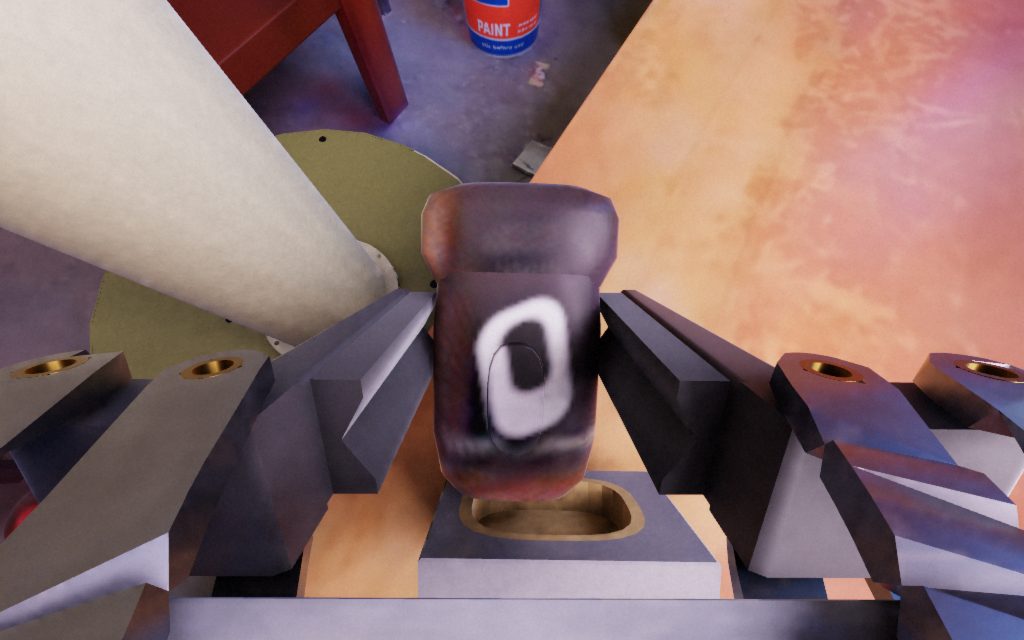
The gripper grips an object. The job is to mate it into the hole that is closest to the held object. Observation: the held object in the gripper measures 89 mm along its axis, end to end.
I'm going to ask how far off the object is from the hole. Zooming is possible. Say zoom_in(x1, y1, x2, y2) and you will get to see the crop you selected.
zoom_in(240, 110, 760, 630)
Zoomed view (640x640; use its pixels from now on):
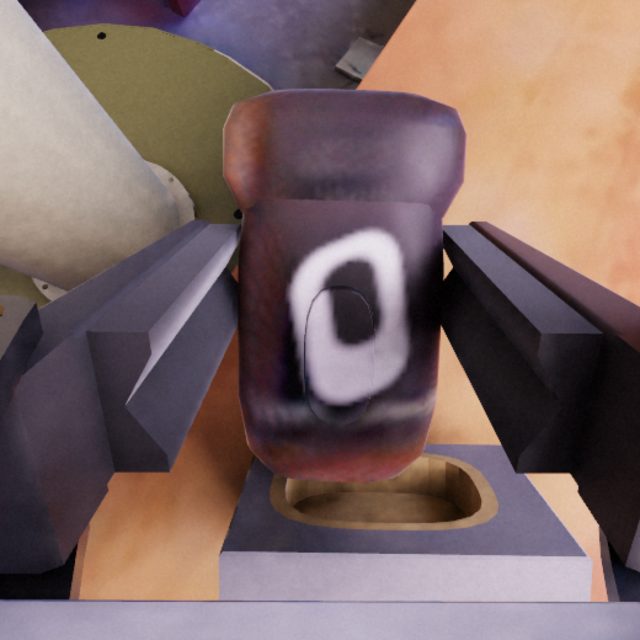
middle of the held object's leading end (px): (335, 465)
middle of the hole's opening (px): (381, 484)
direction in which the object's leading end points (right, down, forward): [-0.03, 0.99, 0.10]
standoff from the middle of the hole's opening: 0.4 mm
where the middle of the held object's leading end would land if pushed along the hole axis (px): (335, 467)
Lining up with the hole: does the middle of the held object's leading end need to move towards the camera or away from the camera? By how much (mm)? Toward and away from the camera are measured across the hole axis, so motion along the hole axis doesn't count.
6.1 mm towards
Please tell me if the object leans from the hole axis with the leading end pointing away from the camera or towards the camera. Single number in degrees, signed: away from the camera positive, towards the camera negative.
1
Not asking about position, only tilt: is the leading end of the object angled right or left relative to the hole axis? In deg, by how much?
1° left
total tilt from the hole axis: 1°
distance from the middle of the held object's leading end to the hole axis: 12.9 mm
